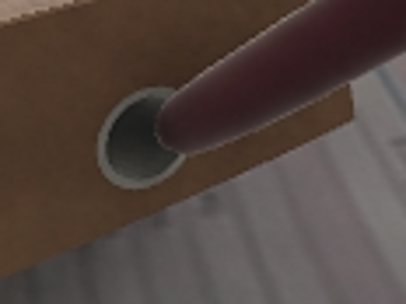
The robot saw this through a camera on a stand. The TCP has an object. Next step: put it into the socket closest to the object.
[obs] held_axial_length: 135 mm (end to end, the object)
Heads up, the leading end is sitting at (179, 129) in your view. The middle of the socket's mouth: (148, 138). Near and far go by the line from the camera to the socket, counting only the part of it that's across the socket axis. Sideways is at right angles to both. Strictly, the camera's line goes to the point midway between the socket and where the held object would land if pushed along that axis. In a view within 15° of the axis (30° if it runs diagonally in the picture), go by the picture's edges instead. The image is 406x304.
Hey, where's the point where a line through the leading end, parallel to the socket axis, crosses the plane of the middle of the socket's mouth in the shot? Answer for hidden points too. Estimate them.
(166, 125)

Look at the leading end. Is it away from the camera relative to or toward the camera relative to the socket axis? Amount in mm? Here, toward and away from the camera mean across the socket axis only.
away, 1.8 mm

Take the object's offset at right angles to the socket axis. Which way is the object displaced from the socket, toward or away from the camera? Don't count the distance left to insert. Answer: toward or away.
away

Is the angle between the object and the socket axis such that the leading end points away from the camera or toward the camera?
away

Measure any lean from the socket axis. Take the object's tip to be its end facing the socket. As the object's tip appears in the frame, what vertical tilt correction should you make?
Tip tilted up

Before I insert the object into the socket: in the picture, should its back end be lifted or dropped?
Dropped
